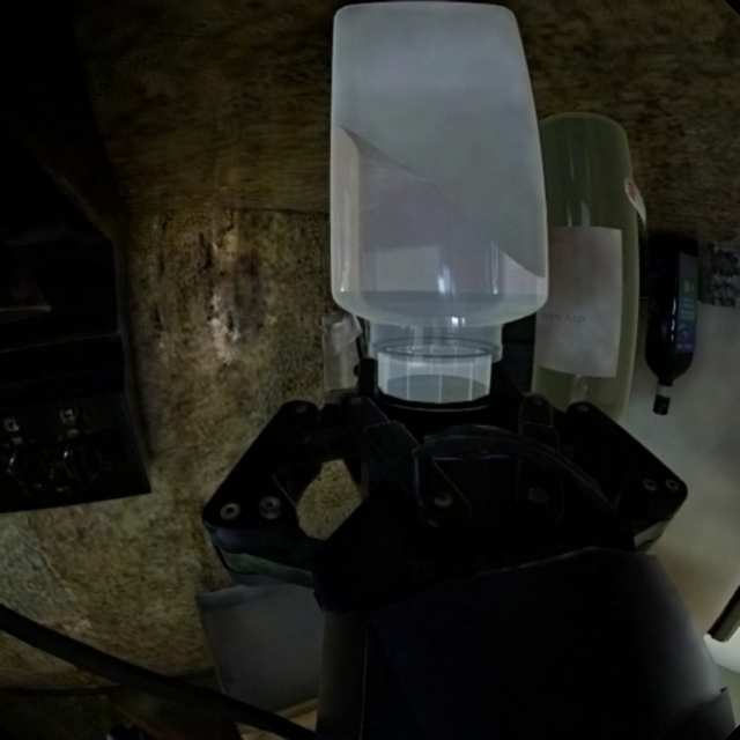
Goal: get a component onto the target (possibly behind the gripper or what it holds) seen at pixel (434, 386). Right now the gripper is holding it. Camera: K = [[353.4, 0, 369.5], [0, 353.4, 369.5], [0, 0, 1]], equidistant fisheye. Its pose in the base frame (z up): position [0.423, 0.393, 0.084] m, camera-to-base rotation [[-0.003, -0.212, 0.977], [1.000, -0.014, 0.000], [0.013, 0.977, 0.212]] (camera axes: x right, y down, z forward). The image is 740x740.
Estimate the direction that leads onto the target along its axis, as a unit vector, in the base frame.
[0.00, 0.00, -1.00]
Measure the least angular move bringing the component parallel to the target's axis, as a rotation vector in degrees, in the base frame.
[-1, 4, 0]
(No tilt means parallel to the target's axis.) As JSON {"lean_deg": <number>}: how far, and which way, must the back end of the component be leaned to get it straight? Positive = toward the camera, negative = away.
{"lean_deg": -5}
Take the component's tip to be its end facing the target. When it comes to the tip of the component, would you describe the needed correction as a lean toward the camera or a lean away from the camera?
Toward
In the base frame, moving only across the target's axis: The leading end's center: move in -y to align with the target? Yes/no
Yes
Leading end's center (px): (436,395)
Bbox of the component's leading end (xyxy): [373, 384, 498, 411]
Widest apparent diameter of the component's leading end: 126 px
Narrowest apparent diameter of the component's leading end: 27 px
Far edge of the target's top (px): (435,373)
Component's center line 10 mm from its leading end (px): (435,417)
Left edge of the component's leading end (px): (374,393)
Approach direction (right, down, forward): [-0.01, -0.98, -0.21]
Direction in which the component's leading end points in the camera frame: [0.00, -0.99, -0.14]
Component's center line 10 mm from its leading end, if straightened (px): (435,417)
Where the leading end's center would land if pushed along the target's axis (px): (436,385)
